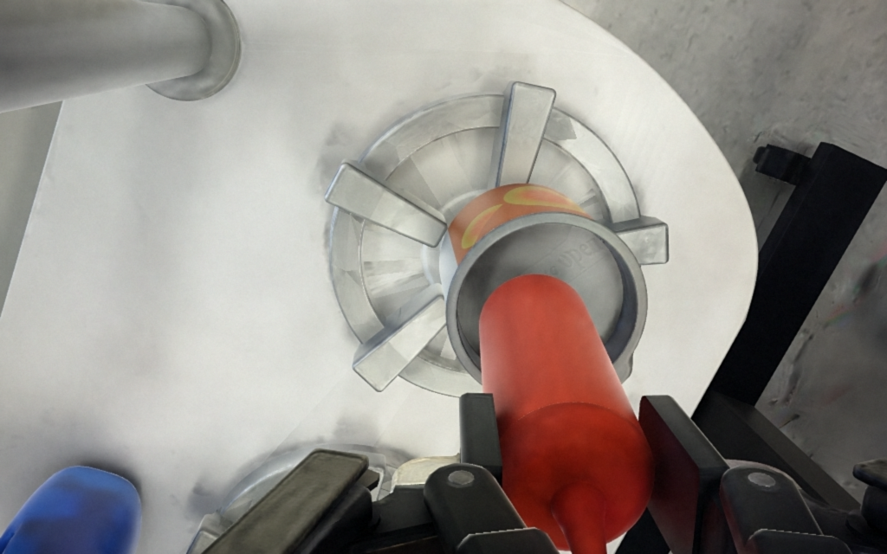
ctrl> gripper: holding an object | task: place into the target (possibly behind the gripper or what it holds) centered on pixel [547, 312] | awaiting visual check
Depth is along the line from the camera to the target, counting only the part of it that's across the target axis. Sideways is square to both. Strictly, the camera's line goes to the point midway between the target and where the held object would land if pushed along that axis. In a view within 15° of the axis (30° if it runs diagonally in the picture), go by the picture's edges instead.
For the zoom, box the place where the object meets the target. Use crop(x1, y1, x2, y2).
crop(290, 110, 730, 550)
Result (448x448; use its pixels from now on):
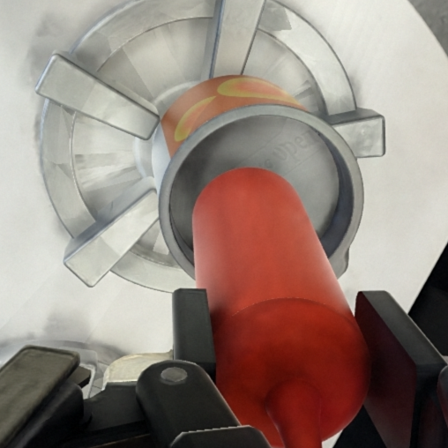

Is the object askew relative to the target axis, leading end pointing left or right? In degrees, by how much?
Right, 6°

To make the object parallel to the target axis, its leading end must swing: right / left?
Left

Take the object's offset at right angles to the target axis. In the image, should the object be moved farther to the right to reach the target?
Yes

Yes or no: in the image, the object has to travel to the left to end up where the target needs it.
No

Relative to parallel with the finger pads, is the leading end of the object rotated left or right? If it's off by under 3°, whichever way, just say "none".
none

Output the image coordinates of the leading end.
(247, 217)

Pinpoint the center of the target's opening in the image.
(261, 205)

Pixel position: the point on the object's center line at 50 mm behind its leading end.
(266, 295)

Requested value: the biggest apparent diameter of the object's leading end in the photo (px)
111 px

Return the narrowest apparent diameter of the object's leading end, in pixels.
101 px

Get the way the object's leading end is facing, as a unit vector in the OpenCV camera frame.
[0.02, -0.32, 0.95]

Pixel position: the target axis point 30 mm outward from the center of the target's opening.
(285, 242)

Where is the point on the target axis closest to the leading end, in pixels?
(266, 212)
